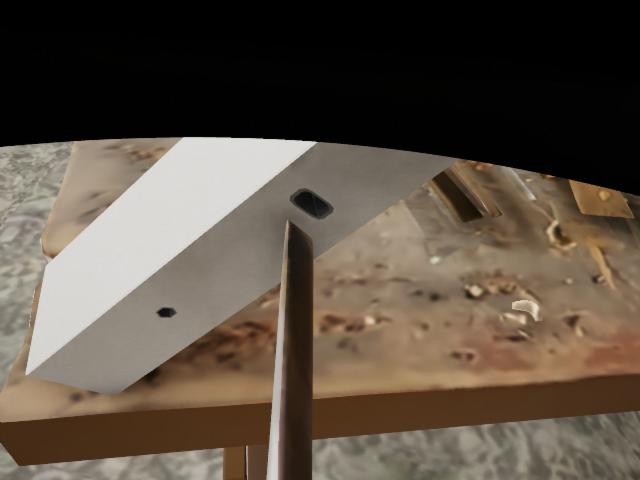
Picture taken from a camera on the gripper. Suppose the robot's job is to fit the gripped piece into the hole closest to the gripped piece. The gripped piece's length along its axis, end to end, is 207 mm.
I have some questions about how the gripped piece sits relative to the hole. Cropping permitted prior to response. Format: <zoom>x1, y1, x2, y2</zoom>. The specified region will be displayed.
<zoom>180, 170, 370, 360</zoom>
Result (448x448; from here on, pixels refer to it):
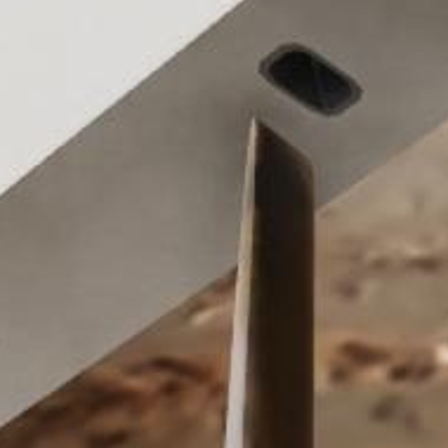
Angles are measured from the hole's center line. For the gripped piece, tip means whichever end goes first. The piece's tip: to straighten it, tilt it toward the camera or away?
Toward, by 2.5°.
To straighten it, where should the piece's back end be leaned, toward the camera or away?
It should be leaned away from the camera.
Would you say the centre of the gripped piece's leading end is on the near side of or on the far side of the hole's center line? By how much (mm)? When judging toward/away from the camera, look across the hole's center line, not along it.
Near side, 0.6 mm
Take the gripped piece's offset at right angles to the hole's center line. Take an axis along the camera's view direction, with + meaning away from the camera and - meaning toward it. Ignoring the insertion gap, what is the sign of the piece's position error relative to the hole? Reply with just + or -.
-
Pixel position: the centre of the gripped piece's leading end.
[283, 141]
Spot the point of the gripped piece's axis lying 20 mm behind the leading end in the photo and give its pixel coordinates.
[276, 302]
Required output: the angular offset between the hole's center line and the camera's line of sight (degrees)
46.5 deg
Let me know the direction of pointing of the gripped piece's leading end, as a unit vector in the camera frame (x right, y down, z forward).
[0.01, -0.75, 0.66]
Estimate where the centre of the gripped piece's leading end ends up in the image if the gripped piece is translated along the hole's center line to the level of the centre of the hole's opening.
[271, 85]
